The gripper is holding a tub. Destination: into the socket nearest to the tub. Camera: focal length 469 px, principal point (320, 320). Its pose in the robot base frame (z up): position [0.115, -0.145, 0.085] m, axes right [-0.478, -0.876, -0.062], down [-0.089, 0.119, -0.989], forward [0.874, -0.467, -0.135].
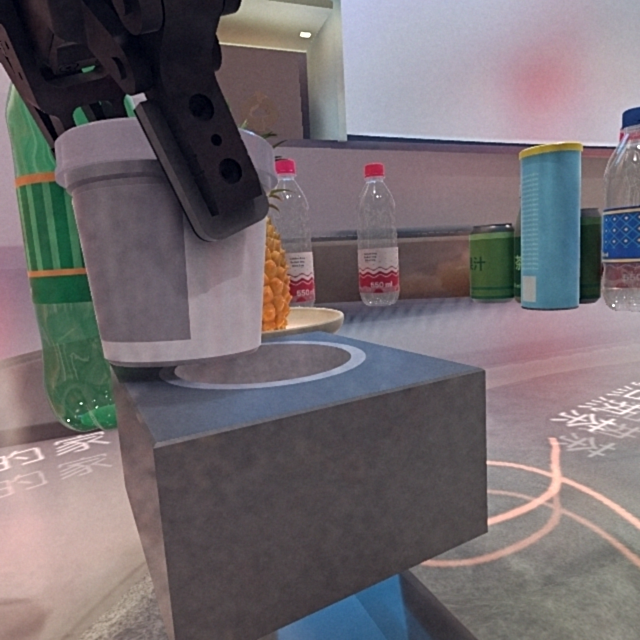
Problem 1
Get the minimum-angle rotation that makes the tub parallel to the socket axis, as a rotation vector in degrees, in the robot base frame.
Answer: [-2, -2, 0]

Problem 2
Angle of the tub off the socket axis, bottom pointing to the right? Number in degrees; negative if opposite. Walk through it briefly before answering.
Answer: Bottom at (186, 353)
50 mm back along its center line: (175, 208)
If it were straight, that would be at (171, 207)
The difference has a component of 3.6 px to the right
At about 3.08 px/mm, that's 3.6 / 3.08 = 1.2 mm
Its top leans asin(1.2 / 50) = 1° that way, so its bottom points to the left
Final answer: -1

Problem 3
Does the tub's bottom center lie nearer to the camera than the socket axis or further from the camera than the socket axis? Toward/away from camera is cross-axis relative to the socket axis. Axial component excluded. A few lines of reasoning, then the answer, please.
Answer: Bottom at (186, 353), socket at (264, 360)
Gap along the axis ≈ 3.6 mm
Pushed straight in, it lands at (187, 363)
Its miss has a component of 4.4 px further from the camera
Scale that way ≈ 0.59 px/mm
Offset = 4.4 / 0.59 = 7.5 mm
Final answer: further

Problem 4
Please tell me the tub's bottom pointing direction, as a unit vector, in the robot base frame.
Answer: [-0.04, 0.04, -1.00]

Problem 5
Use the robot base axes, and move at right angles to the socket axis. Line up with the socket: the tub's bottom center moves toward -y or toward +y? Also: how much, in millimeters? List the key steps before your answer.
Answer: Move to the right ≈ 26.3 mm, along [-0.28, -0.96, 0.00]
Move further from the camera ≈ -7.5 mm, along [0.96, -0.28, 0.00]
y: 26.3 × -0.96 + -7.5 × -0.28 = -23.1 mm
Final answer: 23.1 mm -y

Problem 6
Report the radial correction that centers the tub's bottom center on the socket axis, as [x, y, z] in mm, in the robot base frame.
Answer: [-14.6, -23.2, 0.0]

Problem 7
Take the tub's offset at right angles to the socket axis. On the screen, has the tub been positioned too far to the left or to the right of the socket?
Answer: It has been positioned too far to the left.

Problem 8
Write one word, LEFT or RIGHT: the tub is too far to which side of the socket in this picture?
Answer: LEFT

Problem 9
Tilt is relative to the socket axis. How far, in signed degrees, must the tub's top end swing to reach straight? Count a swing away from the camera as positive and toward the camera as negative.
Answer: -3°

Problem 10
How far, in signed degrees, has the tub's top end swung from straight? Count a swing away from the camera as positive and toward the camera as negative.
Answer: +3°

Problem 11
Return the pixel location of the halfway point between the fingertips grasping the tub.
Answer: (192, 243)

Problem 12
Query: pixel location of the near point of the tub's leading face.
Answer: (180, 366)

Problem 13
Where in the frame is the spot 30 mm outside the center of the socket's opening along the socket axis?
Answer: (257, 273)

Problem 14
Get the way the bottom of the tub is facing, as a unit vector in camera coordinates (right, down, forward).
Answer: [0.05, 1.00, 0.08]
